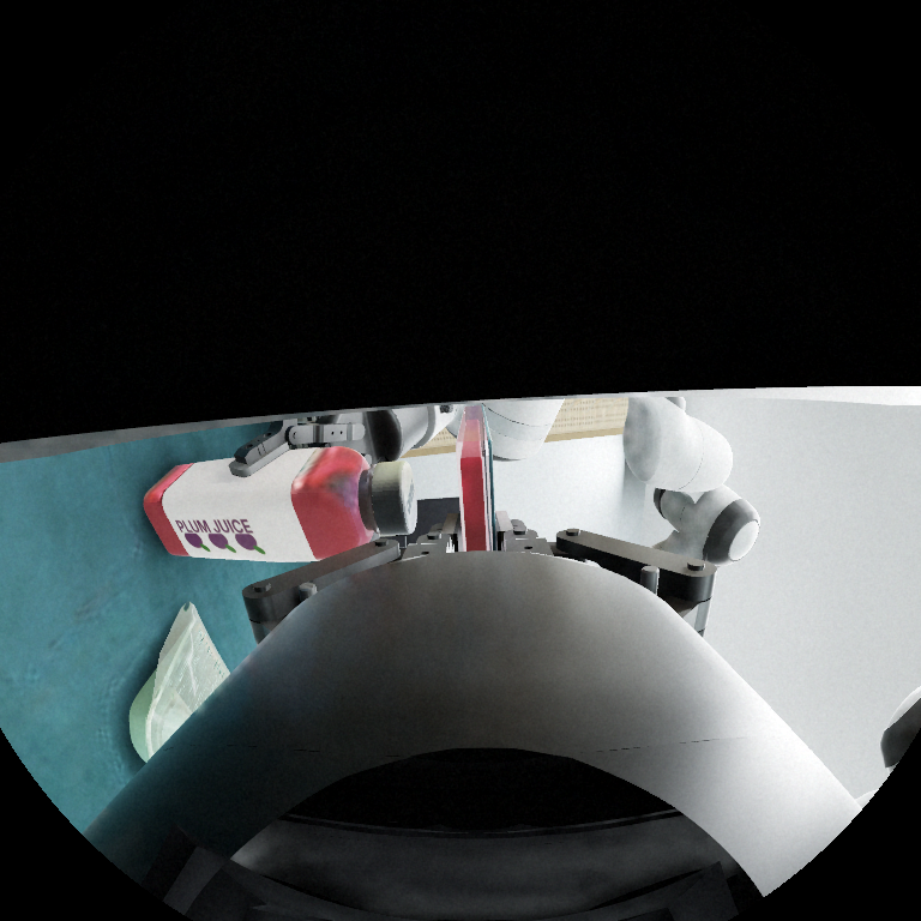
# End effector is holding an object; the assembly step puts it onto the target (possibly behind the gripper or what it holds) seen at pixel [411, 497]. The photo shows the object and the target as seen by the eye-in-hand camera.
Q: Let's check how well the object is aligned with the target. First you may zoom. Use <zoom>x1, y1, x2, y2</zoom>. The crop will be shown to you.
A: <zoom>250, 410, 600, 760</zoom>
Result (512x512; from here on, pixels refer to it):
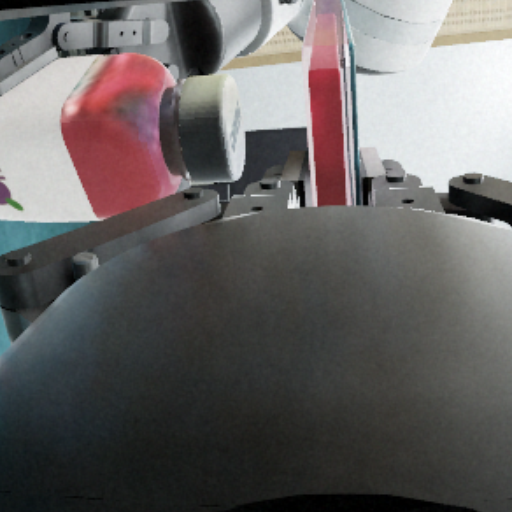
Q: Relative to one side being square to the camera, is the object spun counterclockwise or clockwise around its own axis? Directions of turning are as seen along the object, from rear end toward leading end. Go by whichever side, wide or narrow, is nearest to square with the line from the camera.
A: counterclockwise
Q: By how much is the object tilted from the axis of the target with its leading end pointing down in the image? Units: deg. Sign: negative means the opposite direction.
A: -1
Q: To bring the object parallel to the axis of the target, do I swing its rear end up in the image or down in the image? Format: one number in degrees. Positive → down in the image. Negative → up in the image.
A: -1
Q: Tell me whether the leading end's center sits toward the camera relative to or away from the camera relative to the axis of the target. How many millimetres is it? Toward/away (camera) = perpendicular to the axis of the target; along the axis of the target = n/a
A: Hard to tell from this view: probably between 13 mm toward and 3 mm away. A closer look or another angle would help.
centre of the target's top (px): (236, 127)
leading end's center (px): (316, 122)
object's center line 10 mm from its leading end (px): (342, 120)
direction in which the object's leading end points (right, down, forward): [-1.00, 0.06, 0.05]
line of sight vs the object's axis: 88 degrees
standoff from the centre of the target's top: 32 mm
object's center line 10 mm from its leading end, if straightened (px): (342, 120)
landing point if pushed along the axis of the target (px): (236, 128)
